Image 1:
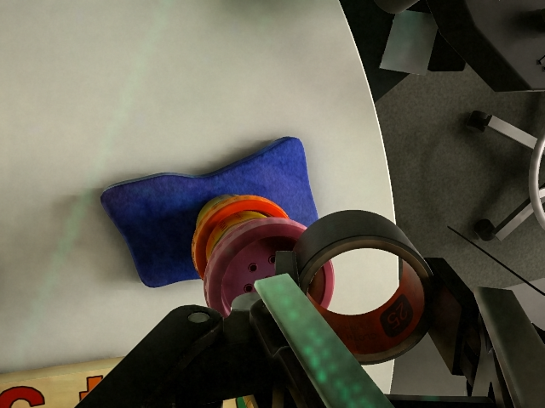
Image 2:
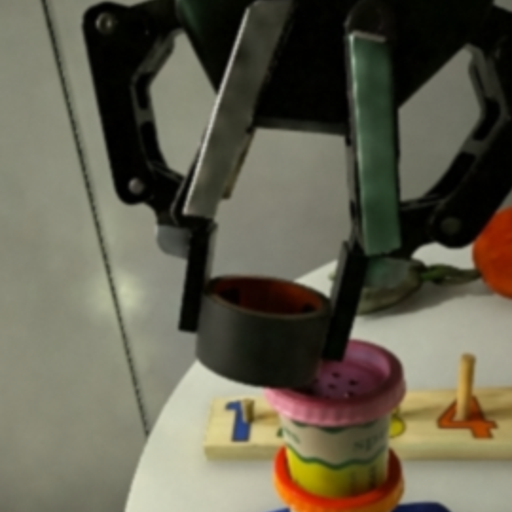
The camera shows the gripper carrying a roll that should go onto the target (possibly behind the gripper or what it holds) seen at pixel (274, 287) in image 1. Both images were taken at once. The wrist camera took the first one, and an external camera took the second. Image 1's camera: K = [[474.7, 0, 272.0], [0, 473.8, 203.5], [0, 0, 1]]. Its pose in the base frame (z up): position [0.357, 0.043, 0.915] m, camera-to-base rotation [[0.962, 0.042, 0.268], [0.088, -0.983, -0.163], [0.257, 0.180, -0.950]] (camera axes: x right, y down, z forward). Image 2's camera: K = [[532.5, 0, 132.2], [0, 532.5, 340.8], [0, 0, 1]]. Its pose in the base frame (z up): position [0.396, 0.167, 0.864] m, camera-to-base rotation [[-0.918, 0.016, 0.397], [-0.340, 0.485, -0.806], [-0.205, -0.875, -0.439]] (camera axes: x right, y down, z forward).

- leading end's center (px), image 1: [351, 269]
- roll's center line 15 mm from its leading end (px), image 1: [359, 287]
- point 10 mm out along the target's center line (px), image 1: [281, 297]
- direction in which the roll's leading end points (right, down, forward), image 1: [0.00, -0.28, 0.96]
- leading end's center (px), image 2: [255, 358]
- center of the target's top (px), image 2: [331, 366]
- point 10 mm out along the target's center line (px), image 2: [330, 344]
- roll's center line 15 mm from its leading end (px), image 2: [261, 321]
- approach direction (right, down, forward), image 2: [0.21, 0.87, 0.44]
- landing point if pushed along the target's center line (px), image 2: [258, 381]
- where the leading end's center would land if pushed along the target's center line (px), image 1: [340, 260]
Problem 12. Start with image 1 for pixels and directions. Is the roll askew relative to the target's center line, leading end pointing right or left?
right
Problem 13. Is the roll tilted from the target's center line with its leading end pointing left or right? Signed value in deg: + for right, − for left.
14.7
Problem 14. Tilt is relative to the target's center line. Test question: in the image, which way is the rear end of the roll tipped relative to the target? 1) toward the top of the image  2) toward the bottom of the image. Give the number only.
2
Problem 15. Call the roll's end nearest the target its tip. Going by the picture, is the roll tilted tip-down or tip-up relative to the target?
tip-up
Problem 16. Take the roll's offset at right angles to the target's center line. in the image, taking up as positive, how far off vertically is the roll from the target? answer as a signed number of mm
+9 mm
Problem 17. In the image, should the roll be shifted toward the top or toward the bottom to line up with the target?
Toward the bottom
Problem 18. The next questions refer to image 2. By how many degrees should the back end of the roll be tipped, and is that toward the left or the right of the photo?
14.9°, toward the left.
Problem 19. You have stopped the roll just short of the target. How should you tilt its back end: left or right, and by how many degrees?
Left, 14.9°
